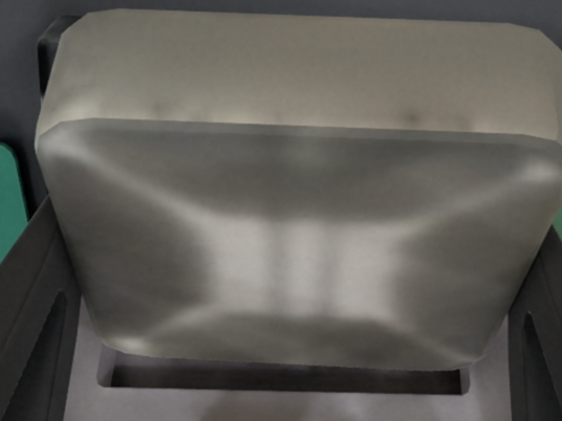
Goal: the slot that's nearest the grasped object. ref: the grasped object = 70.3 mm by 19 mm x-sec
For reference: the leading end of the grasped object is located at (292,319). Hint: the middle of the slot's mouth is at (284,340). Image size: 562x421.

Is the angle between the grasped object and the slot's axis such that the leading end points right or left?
left

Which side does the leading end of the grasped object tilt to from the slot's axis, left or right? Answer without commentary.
left

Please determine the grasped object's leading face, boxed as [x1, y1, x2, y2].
[121, 267, 457, 375]

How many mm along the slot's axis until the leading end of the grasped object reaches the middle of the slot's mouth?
9 mm

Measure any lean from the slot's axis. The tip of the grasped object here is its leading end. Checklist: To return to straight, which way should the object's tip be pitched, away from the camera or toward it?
The tip should be pitched 3° toward the camera.

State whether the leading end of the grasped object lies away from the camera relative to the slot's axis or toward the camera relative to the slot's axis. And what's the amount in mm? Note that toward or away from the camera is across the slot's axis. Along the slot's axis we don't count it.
0 mm

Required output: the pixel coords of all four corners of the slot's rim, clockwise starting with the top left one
(112,290), (462,297), (471,395), (94,387)

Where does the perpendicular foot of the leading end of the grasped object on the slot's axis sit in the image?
(283,318)

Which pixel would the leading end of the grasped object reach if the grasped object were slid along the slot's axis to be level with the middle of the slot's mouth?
(293,341)

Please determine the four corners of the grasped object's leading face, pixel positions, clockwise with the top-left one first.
(136,267), (451,283), (457,375), (121,358)

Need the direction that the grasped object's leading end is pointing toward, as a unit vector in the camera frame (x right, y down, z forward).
[-0.05, 0.59, 0.80]
